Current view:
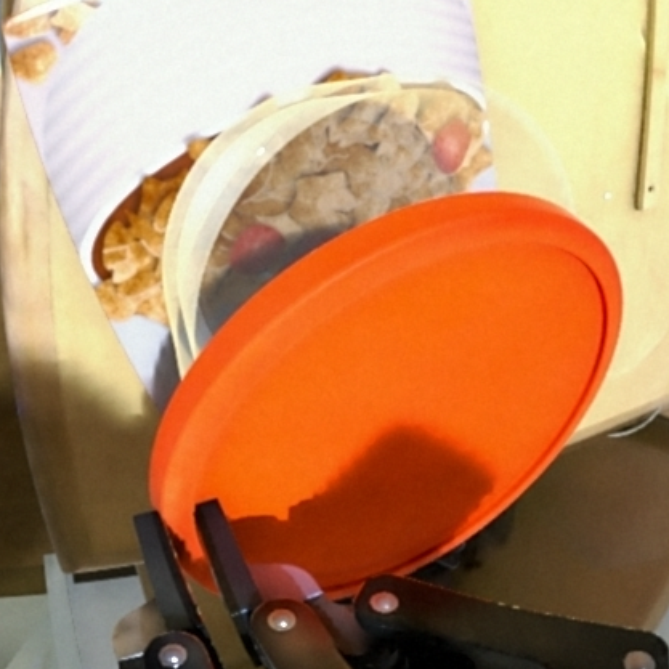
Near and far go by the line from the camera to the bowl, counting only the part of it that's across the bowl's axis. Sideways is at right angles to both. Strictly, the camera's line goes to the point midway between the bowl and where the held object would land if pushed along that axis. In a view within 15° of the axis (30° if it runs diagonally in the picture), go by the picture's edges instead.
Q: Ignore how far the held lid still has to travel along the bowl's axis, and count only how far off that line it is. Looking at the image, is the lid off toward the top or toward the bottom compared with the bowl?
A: It's off toward the bottom of the image.

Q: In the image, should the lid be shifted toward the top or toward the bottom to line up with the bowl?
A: Toward the top

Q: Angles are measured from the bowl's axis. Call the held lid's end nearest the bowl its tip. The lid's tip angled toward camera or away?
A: toward

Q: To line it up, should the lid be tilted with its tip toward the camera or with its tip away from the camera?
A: Tilt it 9° with its tip away from the camera.

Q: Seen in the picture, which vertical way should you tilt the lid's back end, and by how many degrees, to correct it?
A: Up, 9°

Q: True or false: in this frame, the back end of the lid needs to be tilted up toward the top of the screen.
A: True
